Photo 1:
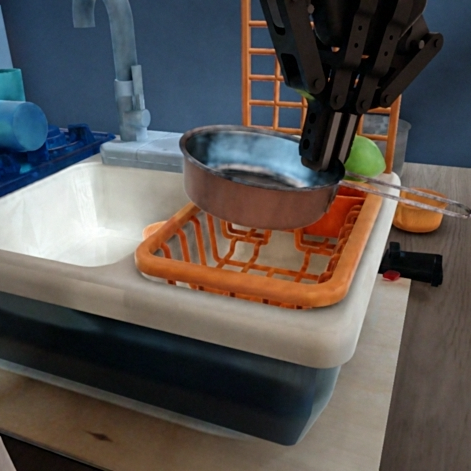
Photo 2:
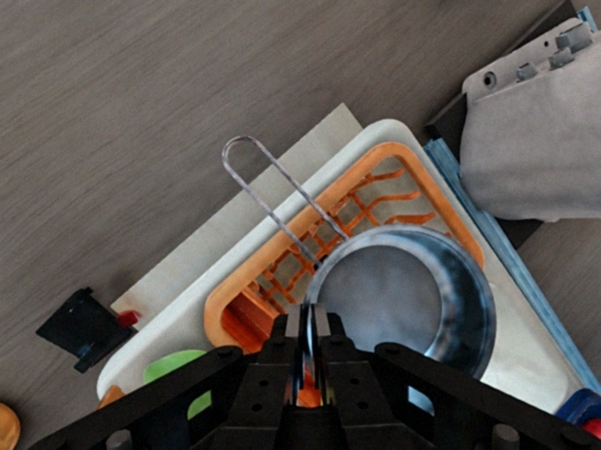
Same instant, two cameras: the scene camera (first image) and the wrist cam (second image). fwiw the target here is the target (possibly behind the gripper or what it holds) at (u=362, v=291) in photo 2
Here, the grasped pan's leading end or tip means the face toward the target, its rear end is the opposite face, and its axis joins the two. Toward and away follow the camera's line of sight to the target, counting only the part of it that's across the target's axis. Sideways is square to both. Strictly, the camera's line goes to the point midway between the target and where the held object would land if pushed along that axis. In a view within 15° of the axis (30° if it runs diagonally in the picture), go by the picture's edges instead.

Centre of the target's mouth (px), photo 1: [269, 214]
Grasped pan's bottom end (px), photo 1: [253, 197]
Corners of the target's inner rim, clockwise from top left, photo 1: [135, 252], [235, 171], [371, 186], [328, 287]
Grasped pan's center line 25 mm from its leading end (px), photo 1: [261, 160]
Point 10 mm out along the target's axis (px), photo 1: [270, 199]
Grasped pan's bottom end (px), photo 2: [380, 309]
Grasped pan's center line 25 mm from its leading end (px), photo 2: [398, 322]
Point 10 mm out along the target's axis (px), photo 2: [369, 297]
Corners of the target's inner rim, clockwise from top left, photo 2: [209, 320], [396, 145], [485, 268], [329, 430]
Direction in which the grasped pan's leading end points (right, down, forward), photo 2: [-0.11, 0.02, 0.99]
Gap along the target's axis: 10 mm
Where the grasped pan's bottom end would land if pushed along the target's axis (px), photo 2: [372, 303]
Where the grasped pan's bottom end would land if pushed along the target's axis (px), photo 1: [253, 212]
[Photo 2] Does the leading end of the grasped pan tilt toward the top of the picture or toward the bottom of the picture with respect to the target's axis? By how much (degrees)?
Down, 1°
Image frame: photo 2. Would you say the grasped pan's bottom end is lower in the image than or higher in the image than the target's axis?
Lower
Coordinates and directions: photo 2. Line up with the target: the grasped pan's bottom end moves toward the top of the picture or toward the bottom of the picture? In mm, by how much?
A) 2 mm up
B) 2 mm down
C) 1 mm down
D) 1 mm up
A
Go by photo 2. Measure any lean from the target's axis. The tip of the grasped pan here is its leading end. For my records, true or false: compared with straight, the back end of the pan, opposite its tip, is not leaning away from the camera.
True
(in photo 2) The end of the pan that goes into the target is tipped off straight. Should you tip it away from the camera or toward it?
toward
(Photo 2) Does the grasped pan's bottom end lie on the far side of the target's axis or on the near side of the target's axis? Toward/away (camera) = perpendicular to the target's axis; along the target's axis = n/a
Far side
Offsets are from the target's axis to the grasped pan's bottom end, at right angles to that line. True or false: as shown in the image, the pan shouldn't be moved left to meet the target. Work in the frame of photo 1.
True
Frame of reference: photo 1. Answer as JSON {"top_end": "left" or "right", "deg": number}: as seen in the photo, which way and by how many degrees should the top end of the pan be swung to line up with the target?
{"top_end": "left", "deg": 10}
